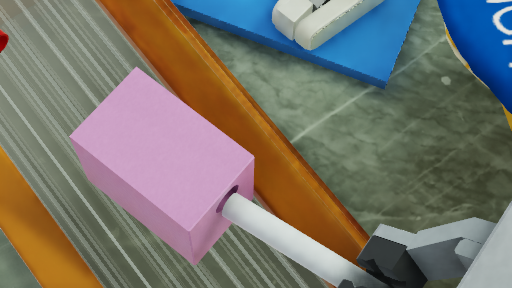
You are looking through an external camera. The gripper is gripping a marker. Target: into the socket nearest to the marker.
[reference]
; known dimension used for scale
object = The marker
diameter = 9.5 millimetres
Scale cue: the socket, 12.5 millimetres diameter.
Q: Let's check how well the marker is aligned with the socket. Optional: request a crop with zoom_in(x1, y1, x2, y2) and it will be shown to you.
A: zoom_in(210, 160, 330, 280)
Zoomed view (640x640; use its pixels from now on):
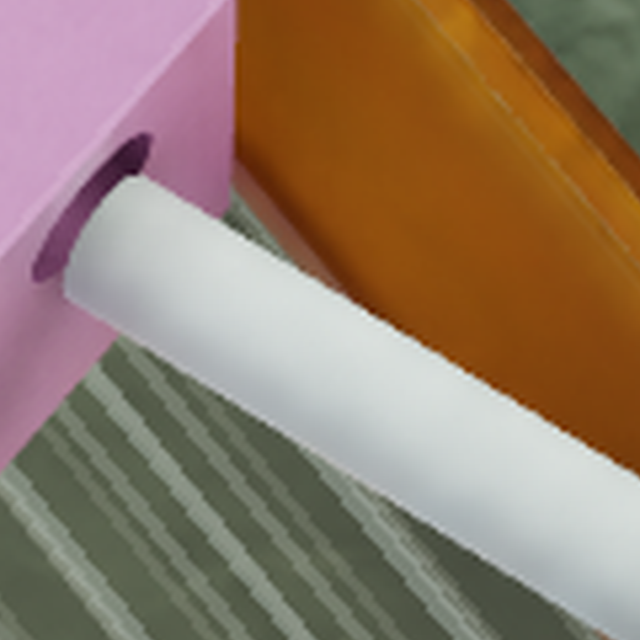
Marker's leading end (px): [105, 237]
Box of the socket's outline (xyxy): [31, 131, 152, 282]
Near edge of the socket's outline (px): [75, 194]
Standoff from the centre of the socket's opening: 1.7 mm
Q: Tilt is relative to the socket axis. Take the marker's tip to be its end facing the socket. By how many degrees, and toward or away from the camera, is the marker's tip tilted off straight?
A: 6.9 degrees, away from the camera.
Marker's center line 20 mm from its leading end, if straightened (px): [342, 422]
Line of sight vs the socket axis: 77.5 degrees
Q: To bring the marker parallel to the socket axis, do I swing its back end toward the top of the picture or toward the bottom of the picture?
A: Down
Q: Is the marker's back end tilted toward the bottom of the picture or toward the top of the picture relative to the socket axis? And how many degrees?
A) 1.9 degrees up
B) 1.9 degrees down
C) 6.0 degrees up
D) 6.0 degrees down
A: C
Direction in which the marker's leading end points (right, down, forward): [-0.81, -0.48, 0.33]
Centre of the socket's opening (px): [92, 207]
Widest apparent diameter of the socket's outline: 189 px
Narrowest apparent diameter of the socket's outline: 41 px
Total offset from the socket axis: 1.6 mm
